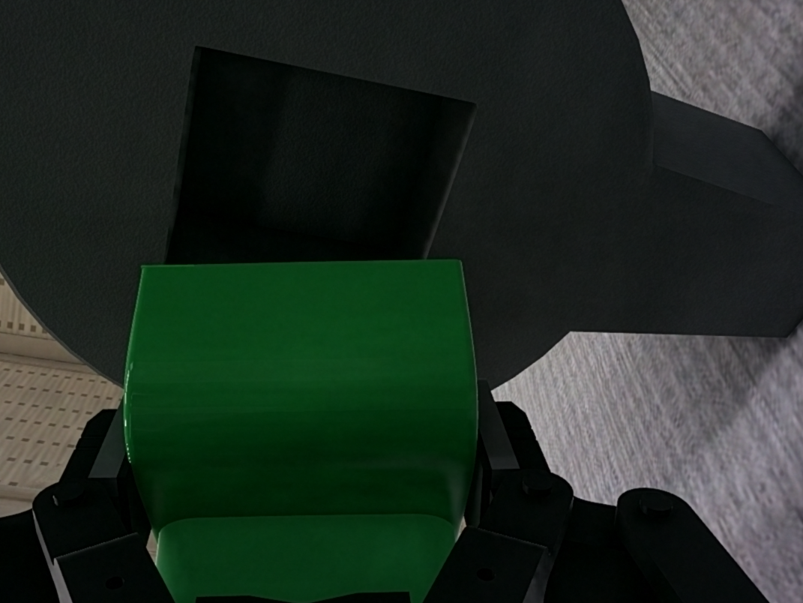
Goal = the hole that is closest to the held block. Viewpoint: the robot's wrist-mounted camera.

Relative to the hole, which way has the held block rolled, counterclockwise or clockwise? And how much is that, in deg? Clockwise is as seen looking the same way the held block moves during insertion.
13° counterclockwise
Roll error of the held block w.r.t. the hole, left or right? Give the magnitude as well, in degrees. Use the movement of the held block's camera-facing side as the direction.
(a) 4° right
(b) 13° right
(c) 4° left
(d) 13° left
d
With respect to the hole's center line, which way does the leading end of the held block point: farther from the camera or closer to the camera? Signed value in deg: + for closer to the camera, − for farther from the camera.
13
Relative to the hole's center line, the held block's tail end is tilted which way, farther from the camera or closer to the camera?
farther
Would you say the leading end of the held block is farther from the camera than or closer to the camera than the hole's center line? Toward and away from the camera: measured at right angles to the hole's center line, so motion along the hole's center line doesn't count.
farther
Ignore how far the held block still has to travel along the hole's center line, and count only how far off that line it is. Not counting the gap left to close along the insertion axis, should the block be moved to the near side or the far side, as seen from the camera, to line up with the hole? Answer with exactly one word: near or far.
near
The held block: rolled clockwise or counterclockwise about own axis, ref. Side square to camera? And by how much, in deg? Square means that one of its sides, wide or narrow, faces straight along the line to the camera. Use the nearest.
2° counterclockwise
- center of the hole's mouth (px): (310, 198)
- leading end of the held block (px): (306, 357)
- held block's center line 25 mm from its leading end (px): (305, 457)
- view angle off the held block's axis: 54°
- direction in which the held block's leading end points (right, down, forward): [-0.02, -0.75, 0.66]
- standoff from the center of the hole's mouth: 34.7 mm
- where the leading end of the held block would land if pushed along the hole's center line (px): (307, 268)
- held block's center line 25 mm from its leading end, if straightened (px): (304, 440)
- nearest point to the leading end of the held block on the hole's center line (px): (309, 283)
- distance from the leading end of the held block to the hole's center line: 20.5 mm
